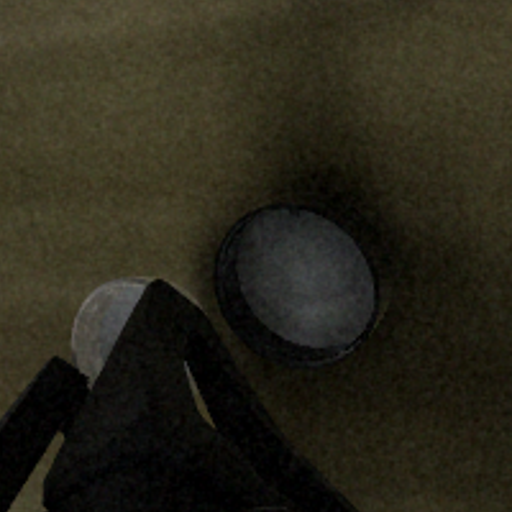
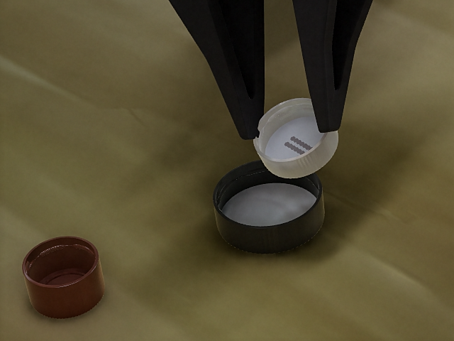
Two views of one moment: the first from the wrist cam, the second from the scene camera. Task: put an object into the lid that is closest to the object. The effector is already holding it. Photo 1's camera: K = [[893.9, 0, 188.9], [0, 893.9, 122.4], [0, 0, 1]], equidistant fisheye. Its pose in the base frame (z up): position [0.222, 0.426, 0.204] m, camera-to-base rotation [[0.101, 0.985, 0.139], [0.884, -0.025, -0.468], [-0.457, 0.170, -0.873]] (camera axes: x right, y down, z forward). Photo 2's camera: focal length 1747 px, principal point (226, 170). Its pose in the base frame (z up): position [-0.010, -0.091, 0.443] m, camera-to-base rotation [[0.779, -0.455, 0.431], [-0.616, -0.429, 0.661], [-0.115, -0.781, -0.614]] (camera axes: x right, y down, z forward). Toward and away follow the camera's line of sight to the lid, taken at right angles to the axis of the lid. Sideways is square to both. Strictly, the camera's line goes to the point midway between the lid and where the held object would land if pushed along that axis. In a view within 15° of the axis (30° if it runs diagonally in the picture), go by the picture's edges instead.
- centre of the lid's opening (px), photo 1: (293, 289)
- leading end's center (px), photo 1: (154, 344)
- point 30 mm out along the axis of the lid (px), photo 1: (242, 336)
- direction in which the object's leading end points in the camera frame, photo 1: [0.46, 0.14, 0.88]
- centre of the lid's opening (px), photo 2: (267, 192)
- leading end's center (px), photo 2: (300, 147)
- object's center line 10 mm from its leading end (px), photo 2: (292, 130)
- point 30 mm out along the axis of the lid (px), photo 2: (259, 131)
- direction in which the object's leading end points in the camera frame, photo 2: [0.36, 0.61, 0.71]
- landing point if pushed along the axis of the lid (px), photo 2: (308, 212)
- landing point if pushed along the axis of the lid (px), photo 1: (215, 296)

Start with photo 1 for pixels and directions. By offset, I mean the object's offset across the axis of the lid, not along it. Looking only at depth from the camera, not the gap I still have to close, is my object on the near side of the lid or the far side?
It's on the far side.

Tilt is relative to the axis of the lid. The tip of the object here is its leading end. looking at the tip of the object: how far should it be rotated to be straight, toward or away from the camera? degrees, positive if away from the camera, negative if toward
-12°

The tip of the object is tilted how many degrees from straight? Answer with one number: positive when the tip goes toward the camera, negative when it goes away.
-12°

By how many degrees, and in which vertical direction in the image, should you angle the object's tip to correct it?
13° up

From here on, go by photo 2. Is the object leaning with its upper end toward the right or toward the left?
Its upper end is leaning toward the left.
